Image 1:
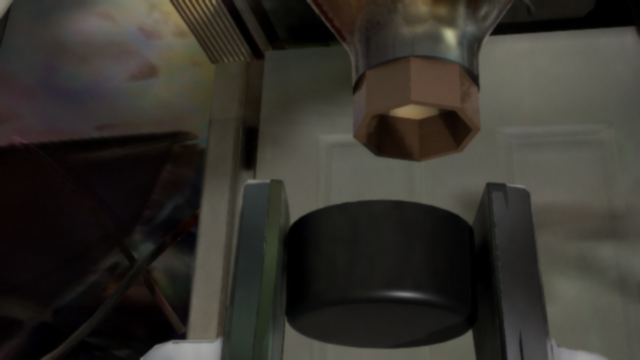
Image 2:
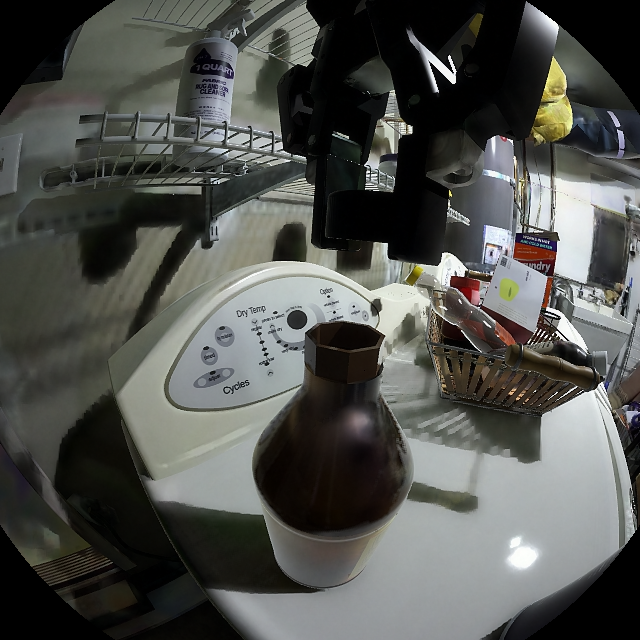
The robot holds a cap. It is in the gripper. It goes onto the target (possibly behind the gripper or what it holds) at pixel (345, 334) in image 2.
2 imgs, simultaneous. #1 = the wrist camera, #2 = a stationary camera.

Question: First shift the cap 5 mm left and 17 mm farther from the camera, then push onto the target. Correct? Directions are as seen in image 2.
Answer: Not yet. That move goes the wrong way. Shift the cap 5 mm left and 17 mm closer to the camera. Then slide it straight on.
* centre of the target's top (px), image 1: (415, 133)
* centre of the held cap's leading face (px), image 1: (379, 236)
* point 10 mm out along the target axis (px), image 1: (417, 178)
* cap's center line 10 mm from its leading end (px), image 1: (380, 294)
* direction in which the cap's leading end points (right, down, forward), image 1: [0.03, -0.90, 0.44]
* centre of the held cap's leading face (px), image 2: (369, 240)
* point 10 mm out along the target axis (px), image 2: (348, 303)
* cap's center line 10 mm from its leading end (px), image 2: (371, 211)
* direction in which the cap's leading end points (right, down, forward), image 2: [-0.05, 0.94, 0.34]
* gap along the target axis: 29 mm
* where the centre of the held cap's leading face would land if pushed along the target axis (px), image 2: (363, 318)
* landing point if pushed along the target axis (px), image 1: (379, 91)
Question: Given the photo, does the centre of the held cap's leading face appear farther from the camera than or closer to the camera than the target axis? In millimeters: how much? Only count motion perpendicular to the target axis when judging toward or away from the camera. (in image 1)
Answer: 16 mm closer
